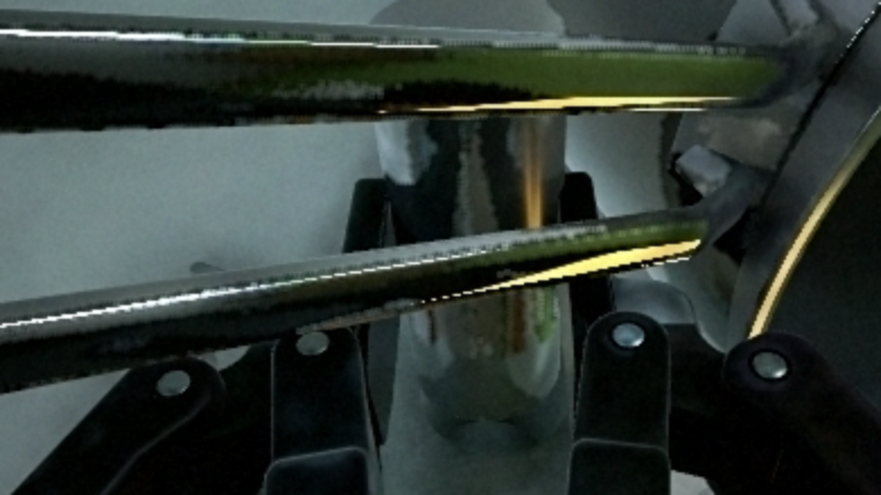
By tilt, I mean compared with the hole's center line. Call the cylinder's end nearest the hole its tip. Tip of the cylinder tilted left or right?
Right
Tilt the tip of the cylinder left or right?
Left
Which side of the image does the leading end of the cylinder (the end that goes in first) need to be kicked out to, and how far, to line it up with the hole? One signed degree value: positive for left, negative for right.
4°
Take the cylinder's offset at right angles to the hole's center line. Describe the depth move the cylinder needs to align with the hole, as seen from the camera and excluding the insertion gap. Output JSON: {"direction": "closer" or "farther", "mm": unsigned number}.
{"direction": "closer", "mm": 4}
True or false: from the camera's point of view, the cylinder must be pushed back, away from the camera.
False
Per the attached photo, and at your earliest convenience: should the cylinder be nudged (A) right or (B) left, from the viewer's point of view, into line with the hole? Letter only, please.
A
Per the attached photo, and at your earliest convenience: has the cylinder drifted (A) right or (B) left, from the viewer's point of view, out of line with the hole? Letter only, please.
B
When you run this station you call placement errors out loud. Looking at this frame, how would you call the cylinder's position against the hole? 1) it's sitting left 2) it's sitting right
1
